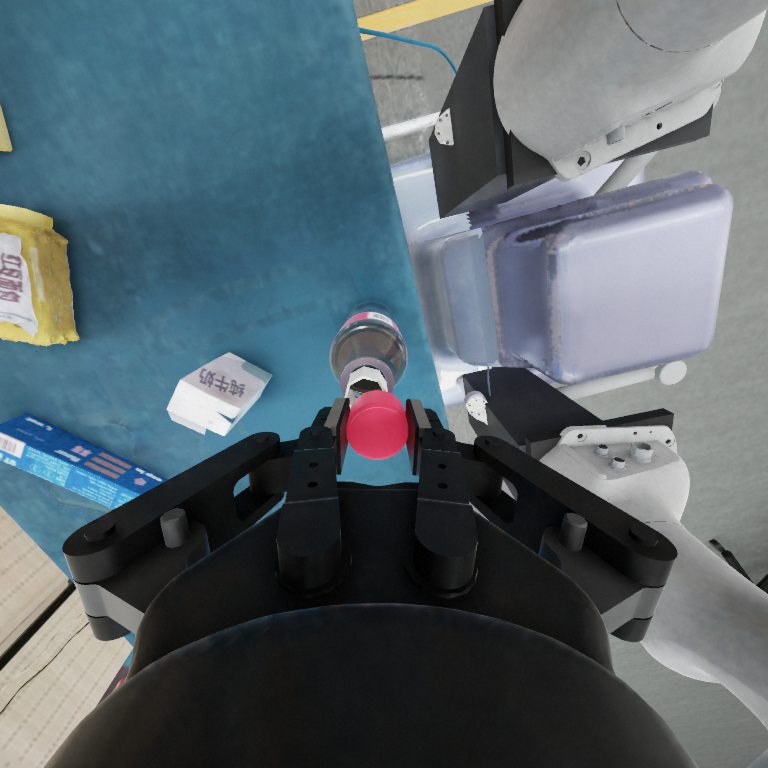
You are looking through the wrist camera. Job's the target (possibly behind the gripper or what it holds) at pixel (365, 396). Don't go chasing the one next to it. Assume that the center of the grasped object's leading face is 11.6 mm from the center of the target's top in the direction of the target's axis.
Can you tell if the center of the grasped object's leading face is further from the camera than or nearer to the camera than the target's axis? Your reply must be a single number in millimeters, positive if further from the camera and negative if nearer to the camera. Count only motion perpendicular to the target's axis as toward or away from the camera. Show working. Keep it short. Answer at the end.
Leading end at [377, 416], target at [365, 396]
Gap along the axis ≈ 11.6 mm
Pushed straight on, it lands at [377, 407]
Its miss has a component of 10.6 px further from the camera
Scale that way ≈ 1.6 px/mm
Offset = 10.6 / 1.6 = 6.6 mm
Answer: 6.6

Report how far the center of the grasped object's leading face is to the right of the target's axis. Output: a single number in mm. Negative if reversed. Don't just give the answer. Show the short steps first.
Leading end at [377, 416], target at [365, 396]
Gap along the axis ≈ 11.6 mm
Pushed straight on, it lands at [377, 407]
Its miss has a component of 11.8 px to the right
Scale that way ≈ 1.75 px/mm
Offset = 11.8 / 1.75 = 6.7 mm
Answer: 6.7

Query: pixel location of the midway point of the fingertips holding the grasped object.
[377, 420]

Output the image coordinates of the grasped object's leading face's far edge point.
[376, 441]

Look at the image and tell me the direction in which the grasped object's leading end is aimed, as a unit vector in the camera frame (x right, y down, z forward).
[-0.02, -0.29, 0.96]

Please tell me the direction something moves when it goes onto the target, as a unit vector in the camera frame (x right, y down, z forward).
[-0.02, -0.36, 0.93]

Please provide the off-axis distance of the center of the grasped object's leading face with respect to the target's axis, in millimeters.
9.4 mm
